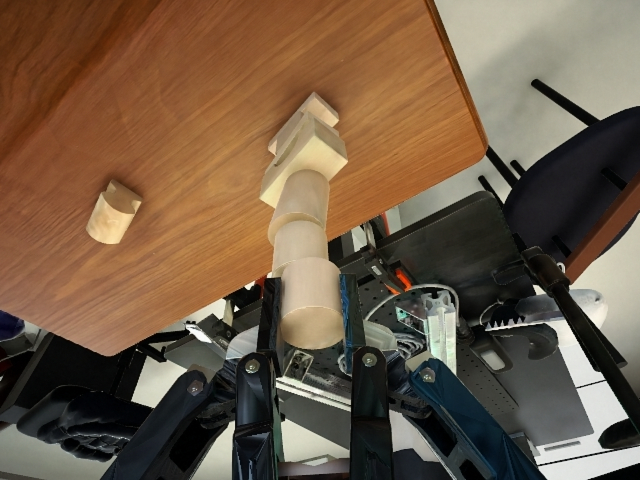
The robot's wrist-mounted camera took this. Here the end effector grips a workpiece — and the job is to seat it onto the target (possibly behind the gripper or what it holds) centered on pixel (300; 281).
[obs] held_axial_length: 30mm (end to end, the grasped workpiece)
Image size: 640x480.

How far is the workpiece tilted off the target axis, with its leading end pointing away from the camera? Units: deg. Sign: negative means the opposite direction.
3

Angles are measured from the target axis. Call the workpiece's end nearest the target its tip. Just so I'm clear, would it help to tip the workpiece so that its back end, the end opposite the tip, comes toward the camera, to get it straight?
No

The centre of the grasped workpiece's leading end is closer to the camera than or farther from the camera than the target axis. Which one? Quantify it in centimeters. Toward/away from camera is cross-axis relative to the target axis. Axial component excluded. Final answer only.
closer, 0.4 cm

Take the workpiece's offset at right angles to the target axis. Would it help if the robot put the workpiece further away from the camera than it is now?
Yes

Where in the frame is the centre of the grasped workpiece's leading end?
(311, 278)

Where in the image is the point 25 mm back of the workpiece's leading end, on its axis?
(312, 320)

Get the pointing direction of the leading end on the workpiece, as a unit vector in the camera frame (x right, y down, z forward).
[-0.03, -0.63, 0.78]

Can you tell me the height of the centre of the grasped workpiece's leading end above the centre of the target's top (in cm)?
0.1 cm

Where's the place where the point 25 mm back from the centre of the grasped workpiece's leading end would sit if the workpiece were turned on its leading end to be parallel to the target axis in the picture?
(312, 323)

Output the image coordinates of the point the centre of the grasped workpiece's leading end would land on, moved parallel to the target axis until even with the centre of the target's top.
(311, 276)

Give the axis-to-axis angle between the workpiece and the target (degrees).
3 degrees
